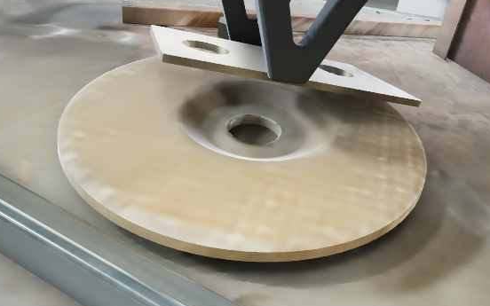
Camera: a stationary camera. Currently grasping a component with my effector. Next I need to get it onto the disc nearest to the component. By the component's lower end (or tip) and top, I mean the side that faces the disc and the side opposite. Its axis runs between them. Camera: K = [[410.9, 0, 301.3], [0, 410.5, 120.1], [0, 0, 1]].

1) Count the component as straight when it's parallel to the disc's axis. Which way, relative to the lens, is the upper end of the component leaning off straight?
Away from the lens

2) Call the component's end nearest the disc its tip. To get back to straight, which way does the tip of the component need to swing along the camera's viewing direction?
Away from the camera

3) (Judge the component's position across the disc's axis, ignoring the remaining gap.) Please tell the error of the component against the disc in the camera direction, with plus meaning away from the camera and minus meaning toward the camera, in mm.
+15.2 mm

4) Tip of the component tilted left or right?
Left

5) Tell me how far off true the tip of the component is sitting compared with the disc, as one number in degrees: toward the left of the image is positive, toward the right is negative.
5.4°

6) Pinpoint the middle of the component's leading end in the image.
(285, 69)

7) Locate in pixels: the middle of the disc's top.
(257, 114)

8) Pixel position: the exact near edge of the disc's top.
(231, 244)

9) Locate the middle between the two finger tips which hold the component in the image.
(263, 63)

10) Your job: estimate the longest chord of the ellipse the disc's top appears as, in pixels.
368

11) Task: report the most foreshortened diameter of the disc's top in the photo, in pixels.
192

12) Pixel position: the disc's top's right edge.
(421, 139)

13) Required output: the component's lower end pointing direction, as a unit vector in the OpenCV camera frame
[-0.26, 0.91, 0.31]

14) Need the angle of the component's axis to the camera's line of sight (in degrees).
78.1
